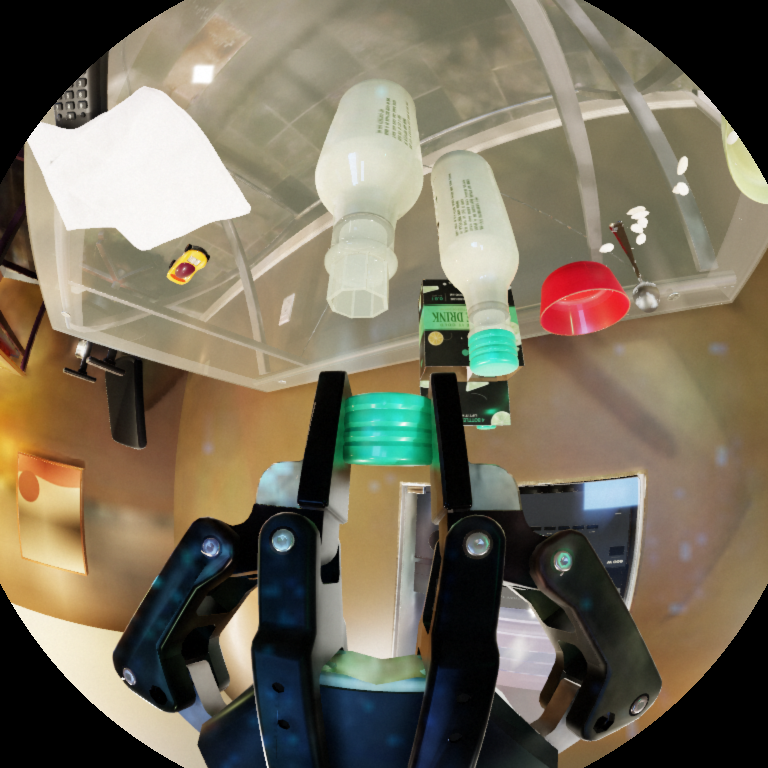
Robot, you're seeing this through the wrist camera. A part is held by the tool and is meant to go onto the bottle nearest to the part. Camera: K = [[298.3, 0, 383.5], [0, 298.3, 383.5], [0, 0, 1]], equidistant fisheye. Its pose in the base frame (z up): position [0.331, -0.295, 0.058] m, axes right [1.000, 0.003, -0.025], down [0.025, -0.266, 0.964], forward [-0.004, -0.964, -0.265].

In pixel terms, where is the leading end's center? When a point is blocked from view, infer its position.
(389, 401)
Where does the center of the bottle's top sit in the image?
(357, 304)
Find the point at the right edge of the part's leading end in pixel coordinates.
(434, 403)
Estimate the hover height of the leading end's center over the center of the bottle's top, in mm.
31.7
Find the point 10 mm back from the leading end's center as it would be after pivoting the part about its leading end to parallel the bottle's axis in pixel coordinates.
(388, 437)
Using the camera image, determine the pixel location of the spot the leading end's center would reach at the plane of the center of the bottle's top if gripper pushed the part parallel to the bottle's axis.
(391, 303)
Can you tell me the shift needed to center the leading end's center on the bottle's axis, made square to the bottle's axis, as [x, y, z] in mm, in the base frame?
[-10.7, -0.7, 0.0]
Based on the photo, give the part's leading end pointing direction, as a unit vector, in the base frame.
[0.00, 0.00, -1.00]
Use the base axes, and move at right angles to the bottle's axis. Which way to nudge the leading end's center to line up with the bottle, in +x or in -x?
-x
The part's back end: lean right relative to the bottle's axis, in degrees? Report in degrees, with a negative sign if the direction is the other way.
0
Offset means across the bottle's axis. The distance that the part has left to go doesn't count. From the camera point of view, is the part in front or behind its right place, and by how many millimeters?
In front, 1.3 mm
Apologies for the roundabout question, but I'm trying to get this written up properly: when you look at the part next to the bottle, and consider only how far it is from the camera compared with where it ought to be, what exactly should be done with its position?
Move it farther from the camera
